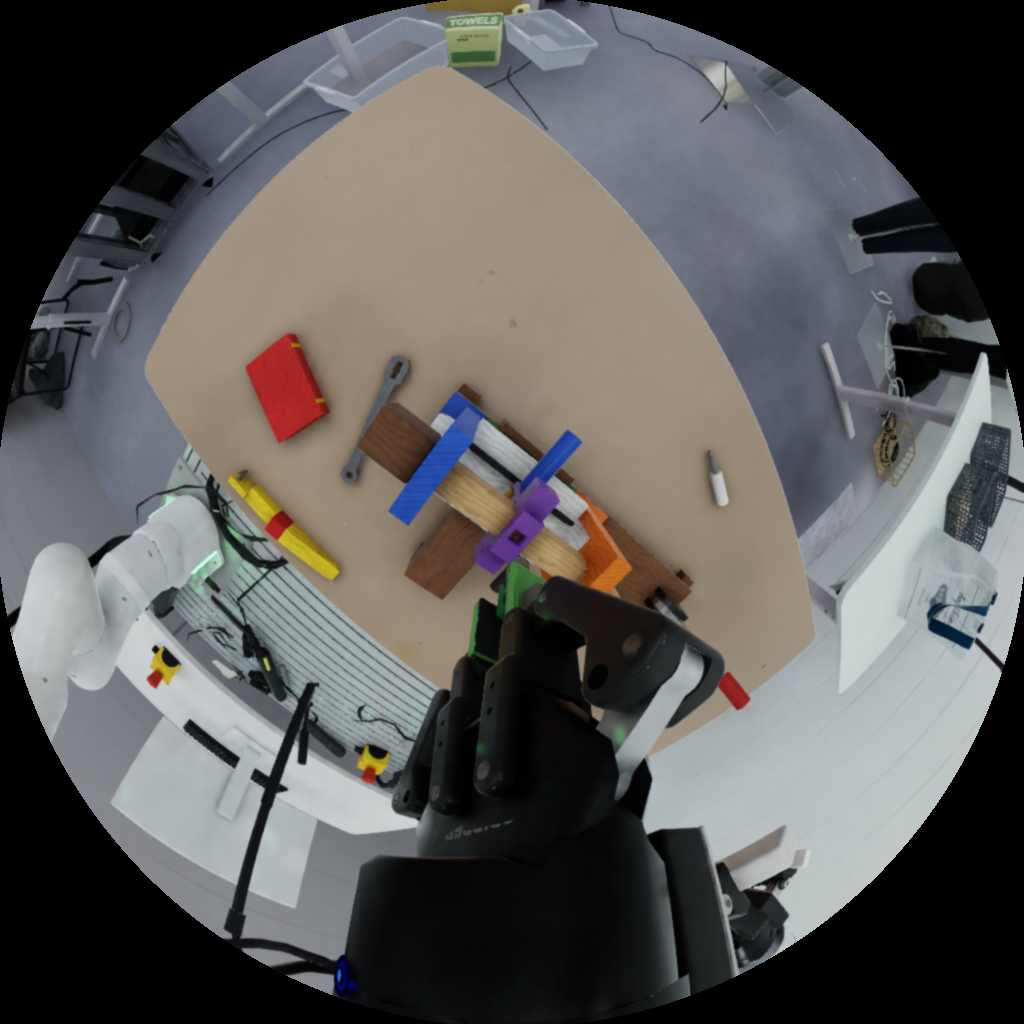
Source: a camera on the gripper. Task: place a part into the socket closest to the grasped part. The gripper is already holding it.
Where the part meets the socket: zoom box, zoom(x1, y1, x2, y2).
zoom(460, 500, 560, 600)
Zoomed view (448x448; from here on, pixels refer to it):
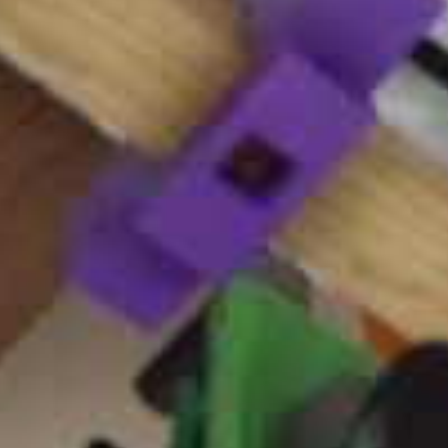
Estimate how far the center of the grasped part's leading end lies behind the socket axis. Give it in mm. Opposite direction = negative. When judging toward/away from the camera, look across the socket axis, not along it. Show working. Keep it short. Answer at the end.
Leading end at (268, 270), socket at (254, 172)
Gap along the axis ≈ 30.0 mm
Pushed straight in, it lands at (254, 171)
Its miss has a component of 1.4 px toward the viewer
Scale that way ≈ 6.14 px/mm
Offset = 1.4 / 6.14 = 0.2 mm
Final answer: -0.2
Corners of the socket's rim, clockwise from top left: (250, 131), (299, 167), (258, 212), (209, 177)
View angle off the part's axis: 30°
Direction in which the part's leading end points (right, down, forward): [0.03, -0.38, 0.92]
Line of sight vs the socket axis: 26°
